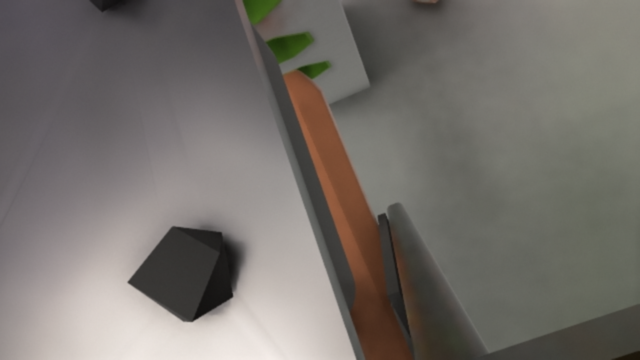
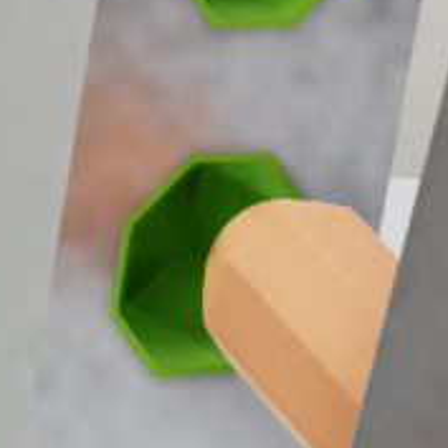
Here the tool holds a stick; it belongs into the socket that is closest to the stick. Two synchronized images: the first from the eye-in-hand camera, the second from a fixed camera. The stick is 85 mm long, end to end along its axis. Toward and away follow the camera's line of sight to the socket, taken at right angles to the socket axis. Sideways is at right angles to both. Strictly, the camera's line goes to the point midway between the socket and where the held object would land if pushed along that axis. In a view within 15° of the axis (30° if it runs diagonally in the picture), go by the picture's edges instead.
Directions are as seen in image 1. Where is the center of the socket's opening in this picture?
(267, 56)
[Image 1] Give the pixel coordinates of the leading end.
(274, 78)
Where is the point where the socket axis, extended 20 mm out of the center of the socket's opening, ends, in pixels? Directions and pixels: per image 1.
(300, 138)
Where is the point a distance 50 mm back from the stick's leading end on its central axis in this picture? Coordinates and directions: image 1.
(359, 274)
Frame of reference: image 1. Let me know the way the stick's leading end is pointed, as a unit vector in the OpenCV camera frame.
[-0.39, -0.89, -0.23]
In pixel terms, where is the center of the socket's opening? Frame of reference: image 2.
(213, 264)
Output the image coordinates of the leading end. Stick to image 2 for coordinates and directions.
(257, 249)
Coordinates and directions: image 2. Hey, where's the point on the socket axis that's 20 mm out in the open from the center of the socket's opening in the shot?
(337, 336)
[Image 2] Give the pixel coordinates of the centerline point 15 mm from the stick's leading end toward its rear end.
(340, 341)
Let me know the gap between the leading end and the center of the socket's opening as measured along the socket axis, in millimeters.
6.1 mm
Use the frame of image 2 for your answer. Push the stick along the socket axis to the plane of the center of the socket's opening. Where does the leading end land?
(220, 227)
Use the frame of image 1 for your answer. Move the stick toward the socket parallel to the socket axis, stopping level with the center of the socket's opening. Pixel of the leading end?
(263, 52)
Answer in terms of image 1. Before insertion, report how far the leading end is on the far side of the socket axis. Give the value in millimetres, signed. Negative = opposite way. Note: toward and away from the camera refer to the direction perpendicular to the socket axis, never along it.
-3.6
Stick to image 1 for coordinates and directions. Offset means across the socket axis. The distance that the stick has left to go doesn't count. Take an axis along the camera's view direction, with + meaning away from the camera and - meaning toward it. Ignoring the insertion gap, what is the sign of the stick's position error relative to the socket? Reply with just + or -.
-
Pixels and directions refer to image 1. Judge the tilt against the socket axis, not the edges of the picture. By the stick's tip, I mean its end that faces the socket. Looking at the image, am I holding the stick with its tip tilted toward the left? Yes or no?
Yes
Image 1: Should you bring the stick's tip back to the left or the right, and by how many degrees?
The right, 2°
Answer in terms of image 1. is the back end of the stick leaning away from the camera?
yes
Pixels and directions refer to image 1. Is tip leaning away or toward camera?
toward
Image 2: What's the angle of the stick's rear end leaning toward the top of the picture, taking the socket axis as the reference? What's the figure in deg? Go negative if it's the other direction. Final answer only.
-13
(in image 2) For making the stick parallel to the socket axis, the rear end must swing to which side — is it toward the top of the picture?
Yes
